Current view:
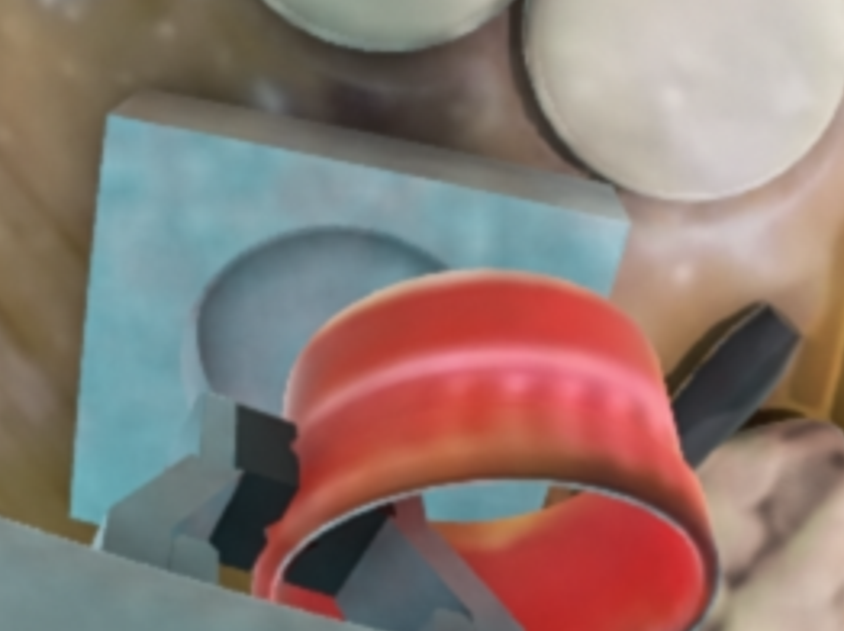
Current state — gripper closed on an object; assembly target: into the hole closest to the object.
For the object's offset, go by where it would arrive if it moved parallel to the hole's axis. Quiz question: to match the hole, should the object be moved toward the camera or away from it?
Away from it
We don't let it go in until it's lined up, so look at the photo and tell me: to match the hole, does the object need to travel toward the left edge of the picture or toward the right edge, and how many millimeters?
Toward the left edge, 26.6 mm
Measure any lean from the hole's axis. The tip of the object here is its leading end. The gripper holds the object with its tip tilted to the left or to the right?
The tip is tilted to the left.
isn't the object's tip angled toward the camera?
yes
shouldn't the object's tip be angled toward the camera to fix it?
no
